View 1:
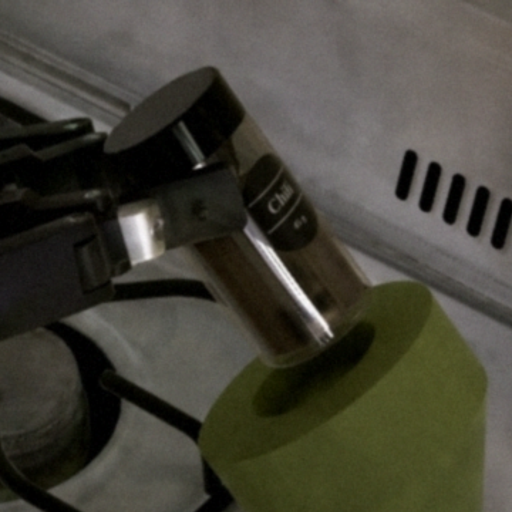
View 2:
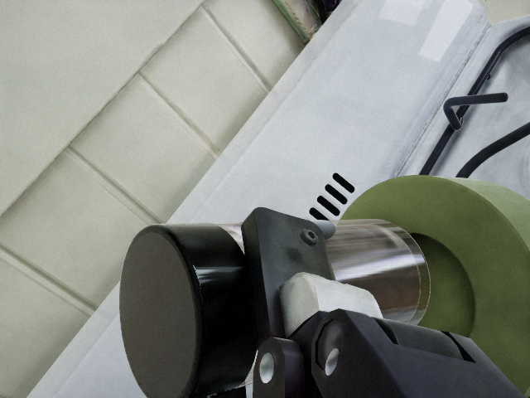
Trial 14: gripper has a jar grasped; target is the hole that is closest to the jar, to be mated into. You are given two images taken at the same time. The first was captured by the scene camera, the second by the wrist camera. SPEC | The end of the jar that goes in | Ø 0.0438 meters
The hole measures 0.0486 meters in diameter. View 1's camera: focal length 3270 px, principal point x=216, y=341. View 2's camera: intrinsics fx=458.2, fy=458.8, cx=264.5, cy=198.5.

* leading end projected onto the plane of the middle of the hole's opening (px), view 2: x=396, y=274
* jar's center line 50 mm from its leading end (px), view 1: x=233, y=209
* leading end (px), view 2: x=379, y=277
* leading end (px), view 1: x=320, y=327
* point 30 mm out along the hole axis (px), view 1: x=261, y=298
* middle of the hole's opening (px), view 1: x=312, y=368
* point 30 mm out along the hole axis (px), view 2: x=360, y=308
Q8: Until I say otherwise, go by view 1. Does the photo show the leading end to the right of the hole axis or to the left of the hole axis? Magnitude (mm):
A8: right, 9.8 mm
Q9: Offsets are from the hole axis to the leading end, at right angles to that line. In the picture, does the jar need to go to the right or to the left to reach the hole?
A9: It needs to go to the left.
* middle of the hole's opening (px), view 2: x=411, y=297
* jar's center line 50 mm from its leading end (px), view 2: x=279, y=294
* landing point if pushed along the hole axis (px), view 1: x=338, y=352
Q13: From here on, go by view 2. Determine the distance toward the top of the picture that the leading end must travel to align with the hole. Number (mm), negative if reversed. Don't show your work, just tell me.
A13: -9.2
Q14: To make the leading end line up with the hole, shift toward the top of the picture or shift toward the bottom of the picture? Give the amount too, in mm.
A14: down, 9.2 mm
